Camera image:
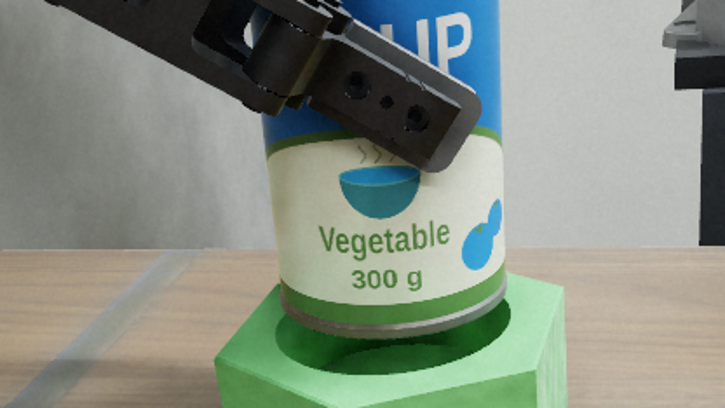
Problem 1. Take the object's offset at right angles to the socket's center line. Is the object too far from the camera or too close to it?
Too far from the camera, by 13.1 mm.
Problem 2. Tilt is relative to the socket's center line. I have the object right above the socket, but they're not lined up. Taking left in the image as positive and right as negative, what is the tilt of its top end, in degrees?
-2°
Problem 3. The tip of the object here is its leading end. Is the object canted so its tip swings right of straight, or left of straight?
Left
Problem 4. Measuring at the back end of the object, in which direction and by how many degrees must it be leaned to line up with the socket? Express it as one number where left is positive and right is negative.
+2°
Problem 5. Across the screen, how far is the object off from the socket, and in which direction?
1.3 mm to the right
